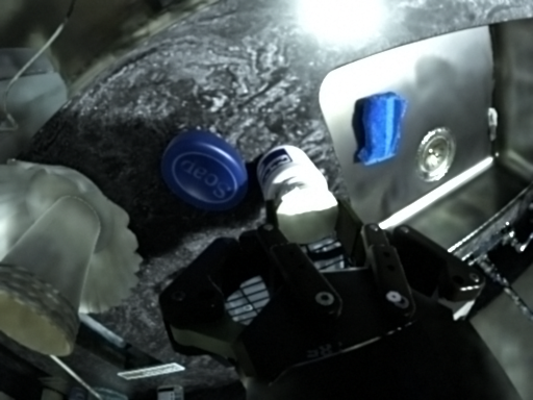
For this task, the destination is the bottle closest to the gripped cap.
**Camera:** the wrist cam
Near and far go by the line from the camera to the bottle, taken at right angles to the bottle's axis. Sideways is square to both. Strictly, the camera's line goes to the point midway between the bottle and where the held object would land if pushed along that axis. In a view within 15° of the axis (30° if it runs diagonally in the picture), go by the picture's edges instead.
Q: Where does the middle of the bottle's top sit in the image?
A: [303, 206]

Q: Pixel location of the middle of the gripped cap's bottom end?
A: [305, 212]

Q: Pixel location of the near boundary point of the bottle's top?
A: [292, 187]

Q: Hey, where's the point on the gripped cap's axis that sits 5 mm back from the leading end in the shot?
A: [307, 216]

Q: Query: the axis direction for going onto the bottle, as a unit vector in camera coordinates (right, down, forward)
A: [-0.18, -0.52, 0.84]

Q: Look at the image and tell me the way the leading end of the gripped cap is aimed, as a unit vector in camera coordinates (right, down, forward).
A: [-0.04, -0.50, 0.86]

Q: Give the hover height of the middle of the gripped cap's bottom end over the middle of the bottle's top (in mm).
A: 7.9

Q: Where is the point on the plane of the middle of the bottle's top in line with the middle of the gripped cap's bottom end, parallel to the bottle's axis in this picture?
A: [302, 206]

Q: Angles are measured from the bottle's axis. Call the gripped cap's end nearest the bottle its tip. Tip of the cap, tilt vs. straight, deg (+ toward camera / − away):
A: -5°

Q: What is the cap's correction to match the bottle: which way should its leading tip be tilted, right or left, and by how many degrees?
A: Left, 6 degrees

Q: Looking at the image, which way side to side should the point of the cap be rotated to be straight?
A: Left
